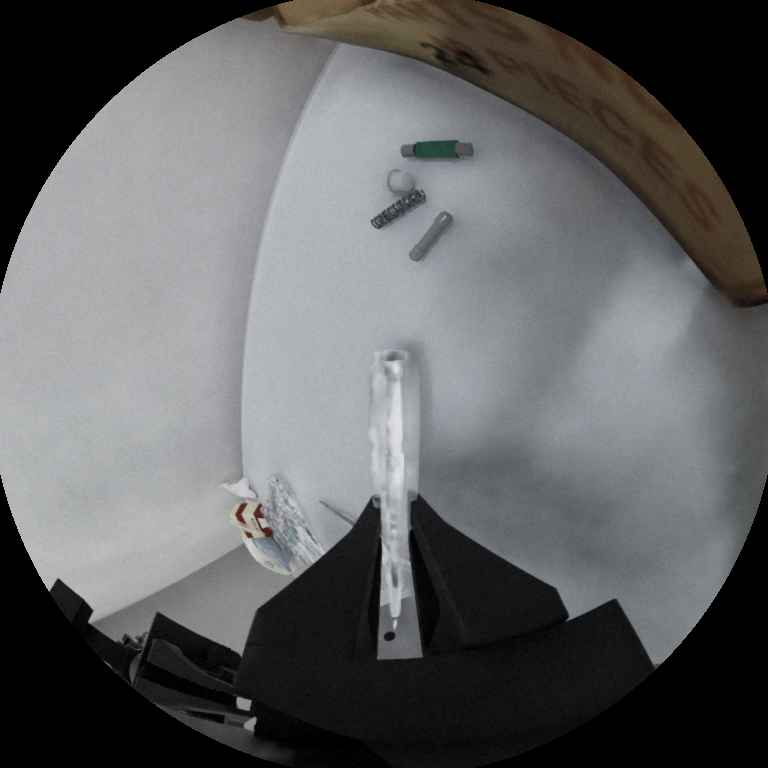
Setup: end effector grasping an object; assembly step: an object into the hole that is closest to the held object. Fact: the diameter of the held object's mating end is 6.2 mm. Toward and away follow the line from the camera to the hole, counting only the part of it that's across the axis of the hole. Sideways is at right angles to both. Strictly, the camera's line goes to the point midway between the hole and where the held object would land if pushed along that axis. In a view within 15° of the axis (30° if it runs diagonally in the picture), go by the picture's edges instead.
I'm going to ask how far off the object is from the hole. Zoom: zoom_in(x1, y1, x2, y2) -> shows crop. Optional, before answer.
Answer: zoom_in(330, 580, 430, 680)
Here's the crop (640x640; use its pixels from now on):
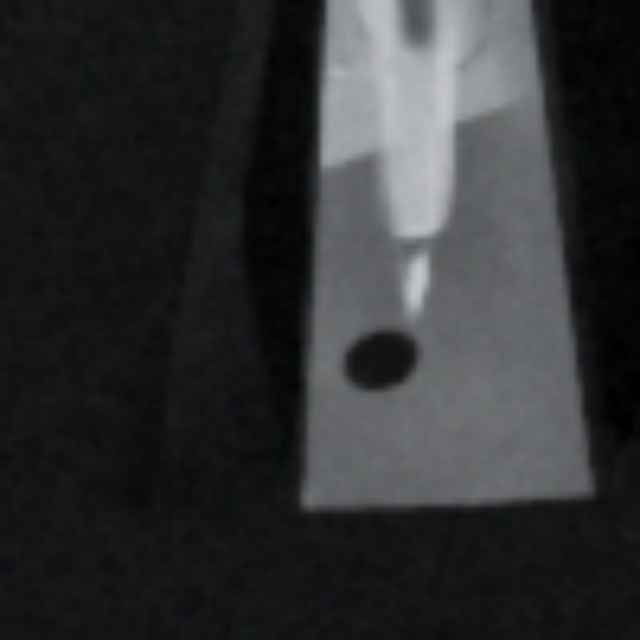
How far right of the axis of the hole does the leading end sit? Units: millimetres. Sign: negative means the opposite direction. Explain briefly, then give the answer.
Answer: Leading end at (412, 305), hole at (380, 360)
Gap along the axis ≈ 9.7 mm
Pushed straight in, it lands at (449, 352)
Its miss has a component of 58.5 px right
Scale that way ≈ 10.76 px/mm
Offset = 58.5 / 10.76 = 5.4 mm
=> +5.4
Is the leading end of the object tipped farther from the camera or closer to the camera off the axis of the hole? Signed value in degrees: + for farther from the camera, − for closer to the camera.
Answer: +11
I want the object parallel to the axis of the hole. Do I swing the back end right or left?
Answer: Left
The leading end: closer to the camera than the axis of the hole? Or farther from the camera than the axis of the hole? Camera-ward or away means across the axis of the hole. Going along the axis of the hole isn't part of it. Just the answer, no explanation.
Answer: Closer
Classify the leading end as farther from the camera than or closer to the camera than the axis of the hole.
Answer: Closer
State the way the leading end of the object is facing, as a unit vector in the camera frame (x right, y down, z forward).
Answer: [0.02, 0.99, 0.14]
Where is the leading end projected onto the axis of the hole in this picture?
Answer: (341, 314)
